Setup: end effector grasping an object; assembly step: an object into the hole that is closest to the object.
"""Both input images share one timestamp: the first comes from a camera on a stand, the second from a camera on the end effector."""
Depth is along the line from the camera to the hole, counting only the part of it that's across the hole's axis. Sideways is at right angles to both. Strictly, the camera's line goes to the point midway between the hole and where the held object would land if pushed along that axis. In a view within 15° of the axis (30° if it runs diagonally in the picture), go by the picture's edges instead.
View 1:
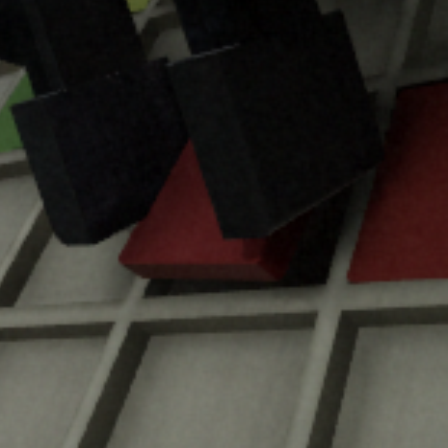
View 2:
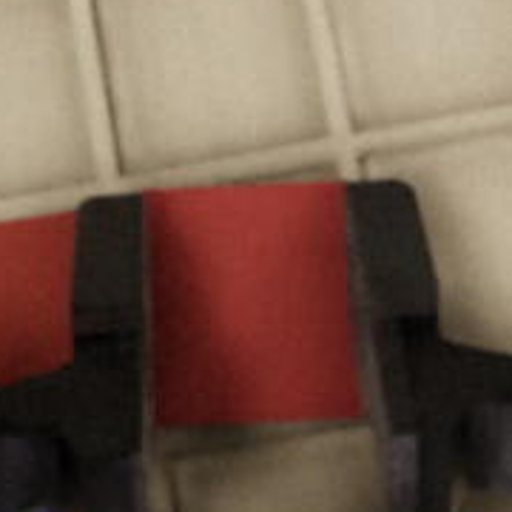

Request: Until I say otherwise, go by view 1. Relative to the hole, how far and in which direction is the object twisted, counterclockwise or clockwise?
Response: It's twisted 8° clockwise.
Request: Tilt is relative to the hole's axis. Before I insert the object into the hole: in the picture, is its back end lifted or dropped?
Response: Dropped
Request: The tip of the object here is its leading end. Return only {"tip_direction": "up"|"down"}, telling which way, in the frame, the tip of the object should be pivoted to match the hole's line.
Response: {"tip_direction": "down"}
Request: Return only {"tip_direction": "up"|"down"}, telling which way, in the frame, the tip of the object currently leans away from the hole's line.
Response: {"tip_direction": "up"}
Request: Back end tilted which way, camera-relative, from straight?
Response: Away from the camera.
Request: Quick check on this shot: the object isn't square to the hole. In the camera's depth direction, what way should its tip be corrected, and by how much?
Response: Away from the camera, 6°
